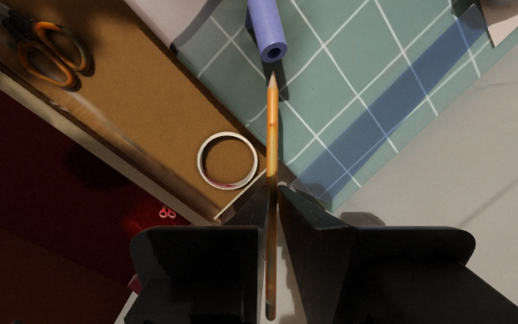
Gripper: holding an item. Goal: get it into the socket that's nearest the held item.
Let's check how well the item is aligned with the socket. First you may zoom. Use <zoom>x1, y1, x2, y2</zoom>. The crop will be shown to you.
<zoom>210, 10, 310, 110</zoom>
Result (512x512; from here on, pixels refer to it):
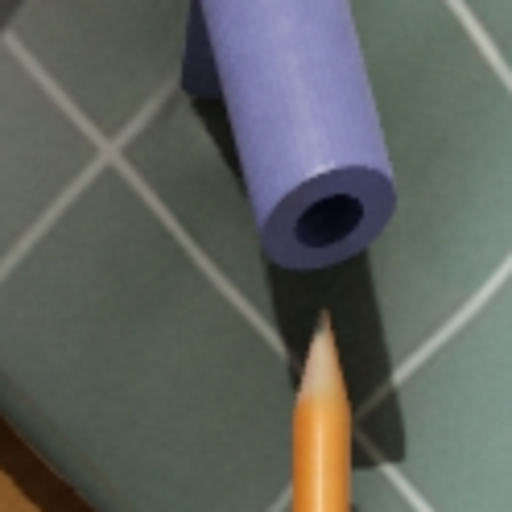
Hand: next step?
Swing the item's tail end 14.5° right, pivoting on its leading end. Shift the item 3 mm right and 5 mm closer to the camera. Then slide it straight in.
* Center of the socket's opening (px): (328, 222)
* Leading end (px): (323, 306)
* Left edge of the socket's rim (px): (294, 236)
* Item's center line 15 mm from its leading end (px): (322, 421)
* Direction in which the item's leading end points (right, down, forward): [0.01, -1.00, -0.01]
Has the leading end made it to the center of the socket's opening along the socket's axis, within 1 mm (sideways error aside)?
No
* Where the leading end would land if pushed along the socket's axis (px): (310, 256)
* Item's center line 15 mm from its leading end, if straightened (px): (350, 415)
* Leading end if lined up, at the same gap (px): (342, 274)
